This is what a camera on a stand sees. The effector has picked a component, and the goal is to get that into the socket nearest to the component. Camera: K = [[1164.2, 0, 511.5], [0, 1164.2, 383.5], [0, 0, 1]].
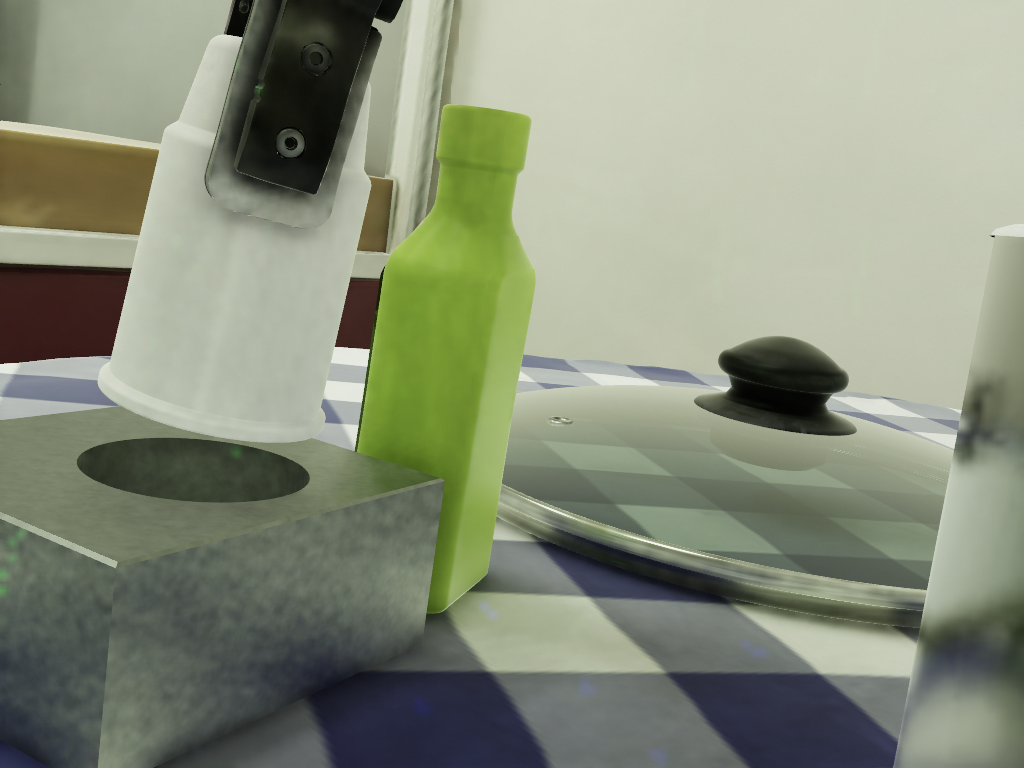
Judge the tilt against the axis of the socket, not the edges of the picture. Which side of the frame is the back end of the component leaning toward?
Right
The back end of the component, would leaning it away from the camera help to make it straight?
Yes
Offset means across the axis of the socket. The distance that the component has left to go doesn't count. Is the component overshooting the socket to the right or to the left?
right
